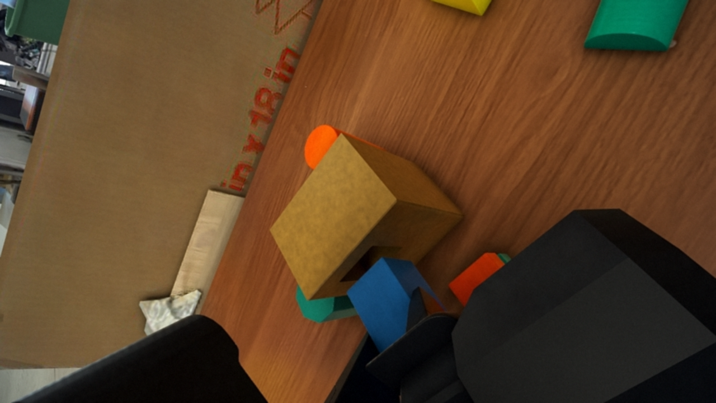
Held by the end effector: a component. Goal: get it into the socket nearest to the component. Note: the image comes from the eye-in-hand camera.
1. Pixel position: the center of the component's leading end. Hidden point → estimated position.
[379, 275]
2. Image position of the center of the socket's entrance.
[372, 263]
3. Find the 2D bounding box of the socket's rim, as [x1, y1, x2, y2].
[338, 245, 403, 282]
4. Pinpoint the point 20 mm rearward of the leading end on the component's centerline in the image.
[399, 307]
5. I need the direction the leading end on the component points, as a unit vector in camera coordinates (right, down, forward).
[-0.47, -0.68, 0.55]
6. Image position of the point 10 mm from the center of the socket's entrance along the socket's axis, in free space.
[382, 278]
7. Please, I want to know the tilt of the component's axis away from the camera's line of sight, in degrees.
68.2 deg
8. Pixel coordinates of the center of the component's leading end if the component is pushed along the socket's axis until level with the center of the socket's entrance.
[370, 262]
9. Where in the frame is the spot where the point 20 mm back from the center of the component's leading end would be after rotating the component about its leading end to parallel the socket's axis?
[401, 307]
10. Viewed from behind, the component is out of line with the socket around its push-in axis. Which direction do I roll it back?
Counterclockwise
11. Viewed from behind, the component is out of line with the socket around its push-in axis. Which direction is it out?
Clockwise
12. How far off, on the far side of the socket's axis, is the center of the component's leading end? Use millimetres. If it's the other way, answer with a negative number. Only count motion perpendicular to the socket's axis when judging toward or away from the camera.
-2.2
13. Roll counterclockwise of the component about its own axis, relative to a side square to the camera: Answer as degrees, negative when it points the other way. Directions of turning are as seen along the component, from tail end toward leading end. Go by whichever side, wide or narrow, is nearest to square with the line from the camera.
+26.9
